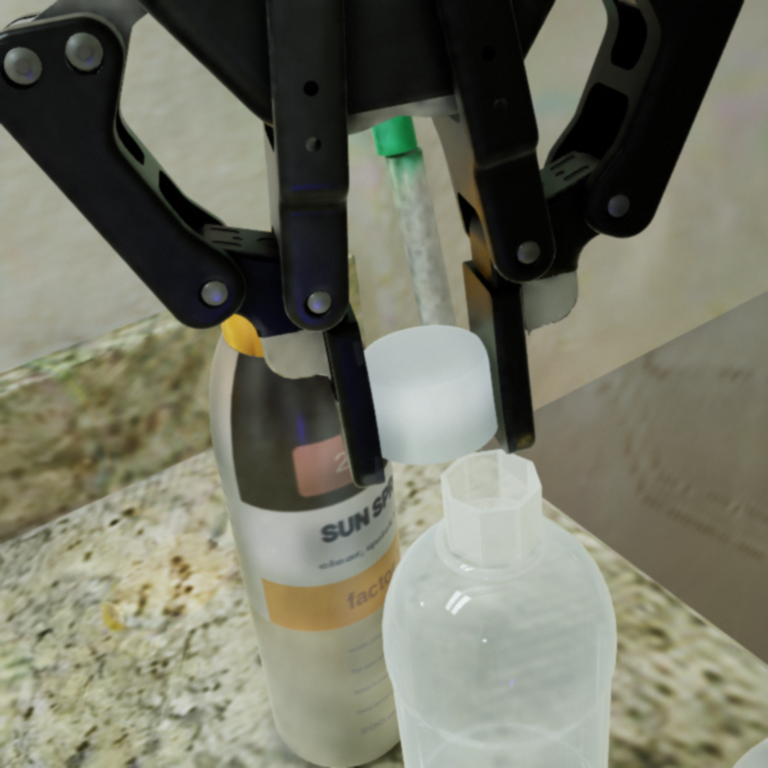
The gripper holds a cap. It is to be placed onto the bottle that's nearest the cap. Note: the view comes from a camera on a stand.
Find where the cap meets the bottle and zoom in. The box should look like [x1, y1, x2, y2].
[250, 230, 600, 580]
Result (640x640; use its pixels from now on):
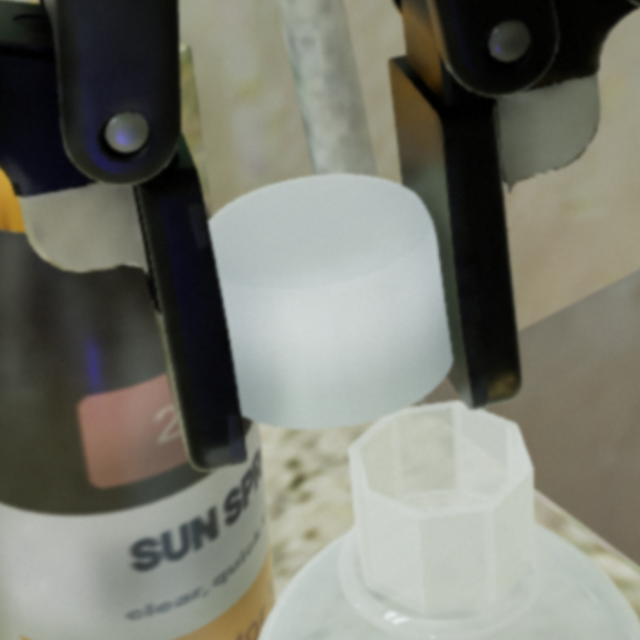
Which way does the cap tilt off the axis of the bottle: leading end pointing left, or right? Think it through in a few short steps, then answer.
Leading end at (333, 363)
10 mm back along its center line: (322, 290)
If it were straight, that would be at (327, 295)
The difference has a component of 4.6 px left
At about 8.57 px/mm, that's 4.6 / 8.57 = 0.5 mm
Its top leans asin(0.5 / 10) = 3° that way, so its leading end points right
Answer: right
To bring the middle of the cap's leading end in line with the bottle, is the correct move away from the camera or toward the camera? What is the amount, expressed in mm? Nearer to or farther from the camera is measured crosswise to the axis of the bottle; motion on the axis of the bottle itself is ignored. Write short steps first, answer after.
Leading end at (333, 363), bottle at (438, 457)
Gap along the axis ≈ 18.9 mm
Pushed straight on, it lands at (344, 484)
Its miss has a component of 20.4 px toward the camera
Scale that way ≈ 5.15 px/mm
Offset = 20.4 / 5.15 = 4.0 mm
Answer: away, 4.0 mm
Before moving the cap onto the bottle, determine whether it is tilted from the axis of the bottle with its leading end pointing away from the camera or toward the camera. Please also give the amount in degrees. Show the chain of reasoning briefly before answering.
Leading end at (333, 363)
10 mm back along its center line: (322, 290)
If it were straight, that would be at (327, 295)
The difference has a component of 5.3 px away from the camera
At about 4.85 px/mm, that's 5.3 / 4.85 = 1.1 mm
Its top leans asin(1.1 / 10) = 6° that way, so its leading end points toward the camera
Answer: toward, 6 degrees
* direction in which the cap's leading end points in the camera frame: [0.15, 0.88, 0.46]
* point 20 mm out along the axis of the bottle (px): (431, 329)
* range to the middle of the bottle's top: 23.1 cm
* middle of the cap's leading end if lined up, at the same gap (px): (432, 337)
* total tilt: 7 degrees
